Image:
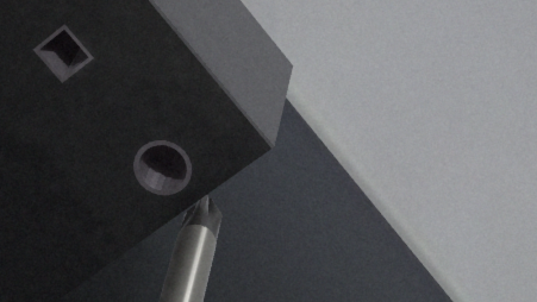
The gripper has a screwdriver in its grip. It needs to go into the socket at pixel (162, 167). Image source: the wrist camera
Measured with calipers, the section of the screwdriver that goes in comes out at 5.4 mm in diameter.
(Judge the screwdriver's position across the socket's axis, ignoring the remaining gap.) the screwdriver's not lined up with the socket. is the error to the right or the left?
to the right
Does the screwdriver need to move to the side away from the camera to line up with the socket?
Yes
